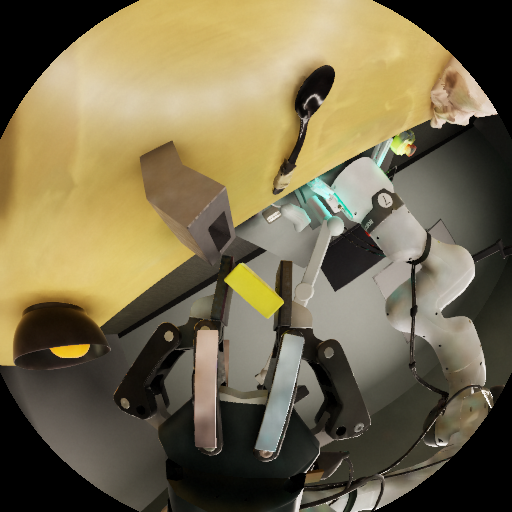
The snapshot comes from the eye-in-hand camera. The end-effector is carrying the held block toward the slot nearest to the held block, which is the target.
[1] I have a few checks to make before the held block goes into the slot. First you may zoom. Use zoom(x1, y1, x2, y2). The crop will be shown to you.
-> zoom(100, 160, 300, 360)
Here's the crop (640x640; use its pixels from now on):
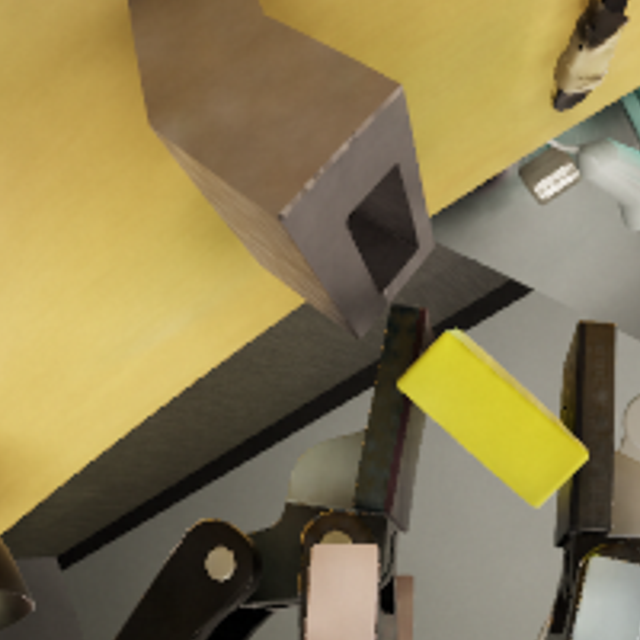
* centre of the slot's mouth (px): [387, 236]
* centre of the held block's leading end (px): [430, 350]
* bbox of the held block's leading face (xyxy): [390, 322, 461, 381]
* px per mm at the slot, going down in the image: 5.3
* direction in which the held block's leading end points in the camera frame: [-0.73, -0.68, 0.05]
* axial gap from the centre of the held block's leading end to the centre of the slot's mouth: 21.1 mm
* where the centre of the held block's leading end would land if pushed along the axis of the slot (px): [338, 285]
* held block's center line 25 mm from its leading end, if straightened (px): [552, 434]

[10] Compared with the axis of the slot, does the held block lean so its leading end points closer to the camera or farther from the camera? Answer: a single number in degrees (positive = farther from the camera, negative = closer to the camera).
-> -8.4

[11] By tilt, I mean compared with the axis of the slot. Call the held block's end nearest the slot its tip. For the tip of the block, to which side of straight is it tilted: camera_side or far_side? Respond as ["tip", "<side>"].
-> ["tip", "camera_side"]

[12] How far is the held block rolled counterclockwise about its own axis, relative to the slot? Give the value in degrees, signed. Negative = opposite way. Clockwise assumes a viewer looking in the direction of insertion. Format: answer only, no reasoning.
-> 13.5

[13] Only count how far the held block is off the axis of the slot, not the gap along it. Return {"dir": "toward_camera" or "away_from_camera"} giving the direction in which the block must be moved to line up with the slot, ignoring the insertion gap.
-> {"dir": "away_from_camera"}

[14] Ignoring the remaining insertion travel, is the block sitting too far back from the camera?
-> No.

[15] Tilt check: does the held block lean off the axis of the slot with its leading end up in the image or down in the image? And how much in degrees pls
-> up, 8.6°

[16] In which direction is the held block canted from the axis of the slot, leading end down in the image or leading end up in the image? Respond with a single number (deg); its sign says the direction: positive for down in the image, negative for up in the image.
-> -8.6
